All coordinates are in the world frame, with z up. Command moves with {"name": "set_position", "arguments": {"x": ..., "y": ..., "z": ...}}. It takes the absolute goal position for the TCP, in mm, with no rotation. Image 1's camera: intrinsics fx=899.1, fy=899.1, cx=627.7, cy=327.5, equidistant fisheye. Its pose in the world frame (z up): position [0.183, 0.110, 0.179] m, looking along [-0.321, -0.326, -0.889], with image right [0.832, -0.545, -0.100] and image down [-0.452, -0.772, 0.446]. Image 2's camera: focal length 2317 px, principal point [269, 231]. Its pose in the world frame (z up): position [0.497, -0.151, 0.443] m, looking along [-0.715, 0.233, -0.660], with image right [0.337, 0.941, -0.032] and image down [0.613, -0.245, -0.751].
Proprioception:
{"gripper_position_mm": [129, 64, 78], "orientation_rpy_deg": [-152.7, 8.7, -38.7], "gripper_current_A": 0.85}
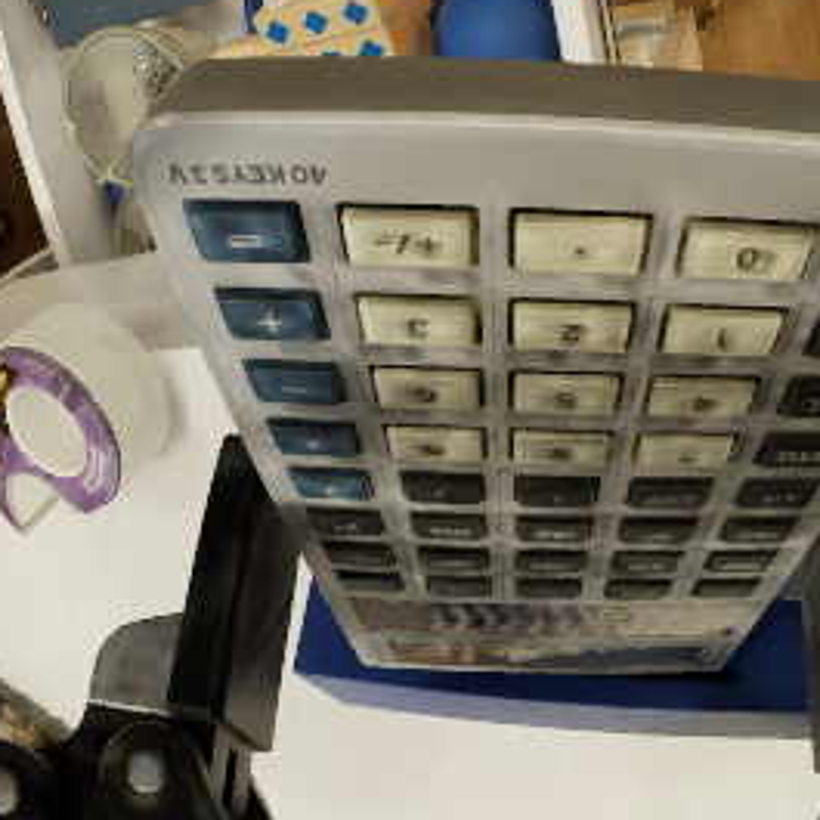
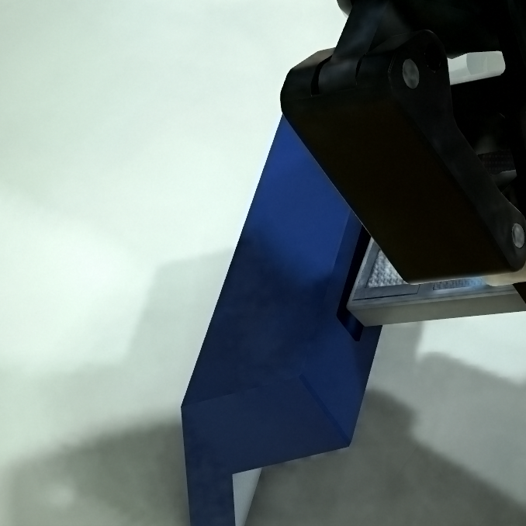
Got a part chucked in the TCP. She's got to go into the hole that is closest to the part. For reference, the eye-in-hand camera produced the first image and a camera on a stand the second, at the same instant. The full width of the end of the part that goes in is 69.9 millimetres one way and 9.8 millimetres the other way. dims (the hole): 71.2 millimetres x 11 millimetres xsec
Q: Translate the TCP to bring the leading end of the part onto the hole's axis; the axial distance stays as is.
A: {"name": "set_position", "arguments": {"x": 133, "y": 63, "z": 76}}
